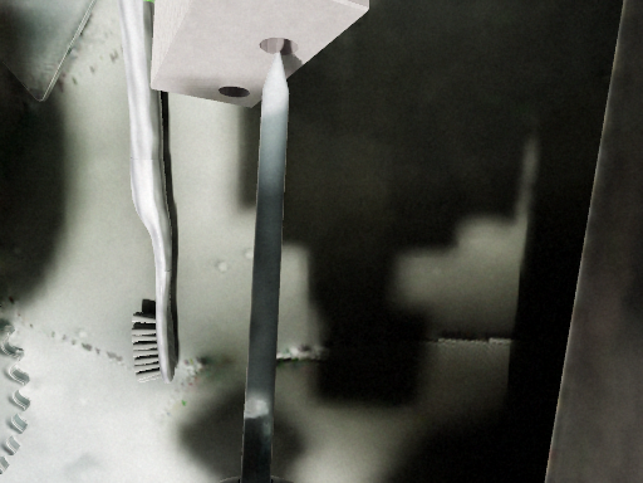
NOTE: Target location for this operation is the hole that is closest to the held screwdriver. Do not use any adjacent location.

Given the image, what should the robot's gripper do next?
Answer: Tilt the held screwdriver's back end 7 degrees away from the camera, pivoting on its leading end. Move the held screwdriver 3.5 mm away from the camera. Then push it straight in.
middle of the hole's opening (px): (278, 46)
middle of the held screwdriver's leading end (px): (277, 53)
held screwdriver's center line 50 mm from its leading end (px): (266, 307)
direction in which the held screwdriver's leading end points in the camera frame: [0.03, -0.98, 0.18]
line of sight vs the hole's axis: 65 degrees
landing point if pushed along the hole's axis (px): (278, 38)
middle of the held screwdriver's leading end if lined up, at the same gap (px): (278, 61)
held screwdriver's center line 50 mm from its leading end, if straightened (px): (267, 307)
